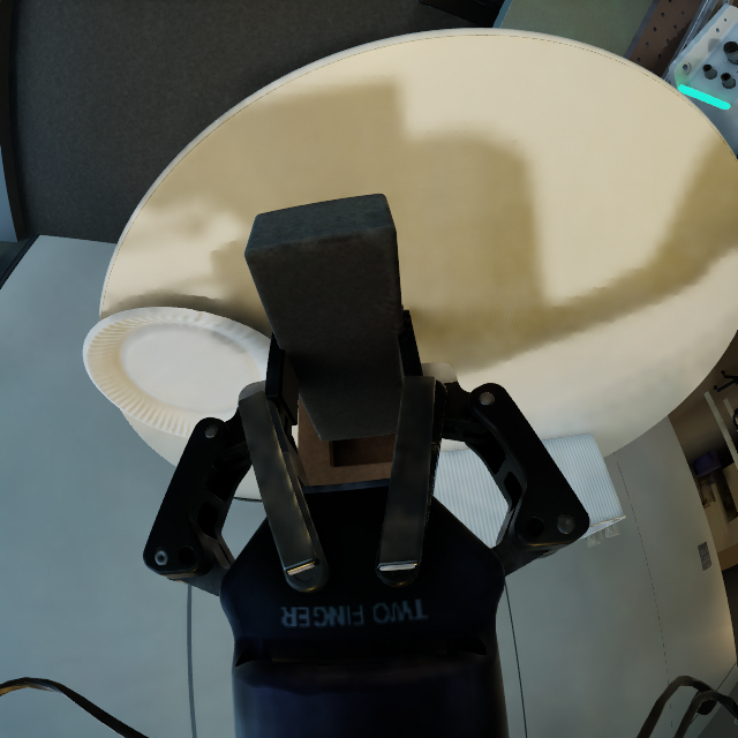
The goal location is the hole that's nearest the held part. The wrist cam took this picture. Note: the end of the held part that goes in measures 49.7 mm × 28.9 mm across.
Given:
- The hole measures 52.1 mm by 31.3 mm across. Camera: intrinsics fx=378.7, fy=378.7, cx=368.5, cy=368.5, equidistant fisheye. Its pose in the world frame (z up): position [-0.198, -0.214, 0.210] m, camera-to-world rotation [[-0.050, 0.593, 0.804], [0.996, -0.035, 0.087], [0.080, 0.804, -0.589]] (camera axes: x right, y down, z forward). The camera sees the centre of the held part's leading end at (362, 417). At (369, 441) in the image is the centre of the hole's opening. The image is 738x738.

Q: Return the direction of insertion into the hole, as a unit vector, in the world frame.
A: [0.99, 0.14, 0.00]

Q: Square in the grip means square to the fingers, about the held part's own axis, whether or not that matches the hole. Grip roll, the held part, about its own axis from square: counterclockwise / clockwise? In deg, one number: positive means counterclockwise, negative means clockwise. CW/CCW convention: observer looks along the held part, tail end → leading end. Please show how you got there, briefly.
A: Across its leading end, its midline runs from (320, 422) to (404, 411)
Square in the fingers, that would run from (320, 422) to (404, 412)
So it's rolled about 1° counterclockwise
=> 1

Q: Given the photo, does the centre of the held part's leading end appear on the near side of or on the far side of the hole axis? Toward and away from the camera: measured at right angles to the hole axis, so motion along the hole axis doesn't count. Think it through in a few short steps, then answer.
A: Leading end at (362, 417), hole at (369, 441)
Gap along the axis ≈ 28.7 mm
Pushed straight in, it lands at (367, 438)
Its miss has a component of 3.3 px to the far side
Scale that way ≈ 1.42 px/mm
Offset = 3.3 / 1.42 = 2.3 mm
=> Far side

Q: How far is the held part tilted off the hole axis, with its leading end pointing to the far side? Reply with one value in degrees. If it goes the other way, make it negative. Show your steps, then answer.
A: If it were straight, the held part would be seen about 29° from end-on
It's seen about 32° from end-on
Its tail end leans 32 - 29 = 3° to the far side, so its leading end points to the near side
=> -3

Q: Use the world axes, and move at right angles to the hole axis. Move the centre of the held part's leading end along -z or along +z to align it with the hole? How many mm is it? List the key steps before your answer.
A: Move right ≈ 0.9 mm, along [-0.14, 0.98, -0.11]
Move to the far side ≈ -2.3 mm, along [0.02, -0.11, -0.99]
z: 0.9 × -0.11 + -2.3 × -0.99 = 2.2 mm
=> +z, 2.2 mm

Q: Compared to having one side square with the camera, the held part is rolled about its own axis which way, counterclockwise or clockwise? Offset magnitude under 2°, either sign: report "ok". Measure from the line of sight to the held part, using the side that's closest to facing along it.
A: Clockwise

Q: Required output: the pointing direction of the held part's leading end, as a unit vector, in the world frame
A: [0.99, 0.15, 0.05]

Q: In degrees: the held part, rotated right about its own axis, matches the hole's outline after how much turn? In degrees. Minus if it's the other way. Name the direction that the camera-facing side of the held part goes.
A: -1

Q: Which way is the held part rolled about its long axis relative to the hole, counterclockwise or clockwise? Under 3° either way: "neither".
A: neither

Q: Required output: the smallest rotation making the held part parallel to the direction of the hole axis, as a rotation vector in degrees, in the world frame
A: [0, 3, -1]
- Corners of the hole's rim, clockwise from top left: (328, 424), (407, 415), (413, 459), (329, 468)
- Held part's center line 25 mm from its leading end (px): (356, 392)
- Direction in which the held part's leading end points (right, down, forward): [0.10, 0.62, 0.78]
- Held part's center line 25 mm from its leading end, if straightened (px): (357, 394)
